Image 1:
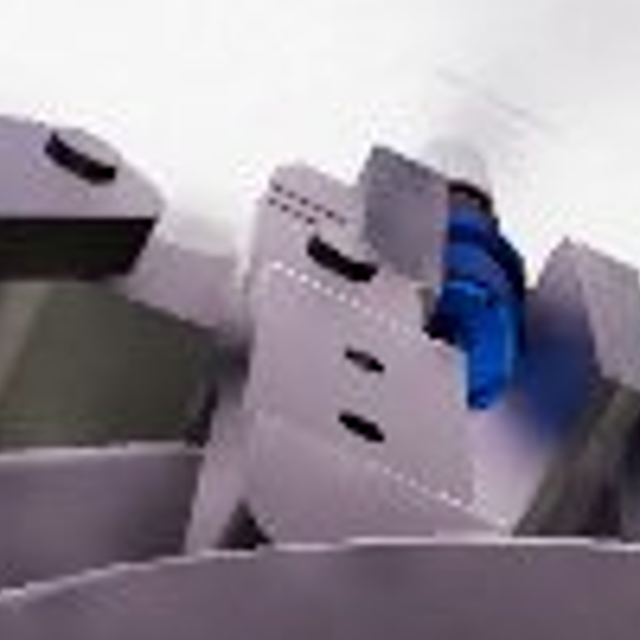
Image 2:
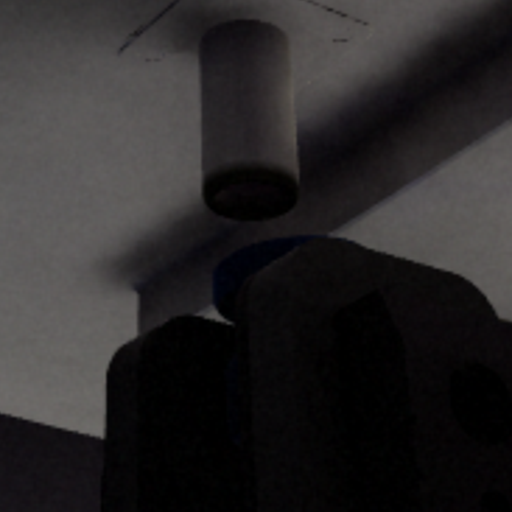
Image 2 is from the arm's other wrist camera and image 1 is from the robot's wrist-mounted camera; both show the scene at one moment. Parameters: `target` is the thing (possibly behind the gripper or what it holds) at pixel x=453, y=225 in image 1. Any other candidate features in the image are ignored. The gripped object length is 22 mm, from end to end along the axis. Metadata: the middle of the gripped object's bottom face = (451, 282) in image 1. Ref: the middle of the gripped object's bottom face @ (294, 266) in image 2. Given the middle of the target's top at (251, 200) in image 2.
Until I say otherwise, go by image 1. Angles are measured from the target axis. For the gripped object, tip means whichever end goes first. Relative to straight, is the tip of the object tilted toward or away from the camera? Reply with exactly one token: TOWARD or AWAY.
TOWARD
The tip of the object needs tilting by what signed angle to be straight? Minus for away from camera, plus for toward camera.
-3°
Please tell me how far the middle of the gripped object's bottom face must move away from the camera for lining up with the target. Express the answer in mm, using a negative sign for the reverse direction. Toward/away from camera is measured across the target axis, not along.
-3.5
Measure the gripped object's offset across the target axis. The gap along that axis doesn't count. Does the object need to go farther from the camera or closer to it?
Closer to the camera, by 3.5 mm.
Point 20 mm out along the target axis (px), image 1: (458, 291)
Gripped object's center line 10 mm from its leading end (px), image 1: (448, 323)
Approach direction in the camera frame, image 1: [-0.06, -0.13, 0.99]
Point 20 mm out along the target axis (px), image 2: (258, 415)
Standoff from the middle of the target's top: 6.0 mm
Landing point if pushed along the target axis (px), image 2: (291, 204)
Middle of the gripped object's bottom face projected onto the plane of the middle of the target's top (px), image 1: (450, 262)
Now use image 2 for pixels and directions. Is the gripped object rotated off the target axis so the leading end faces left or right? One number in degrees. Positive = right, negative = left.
-3
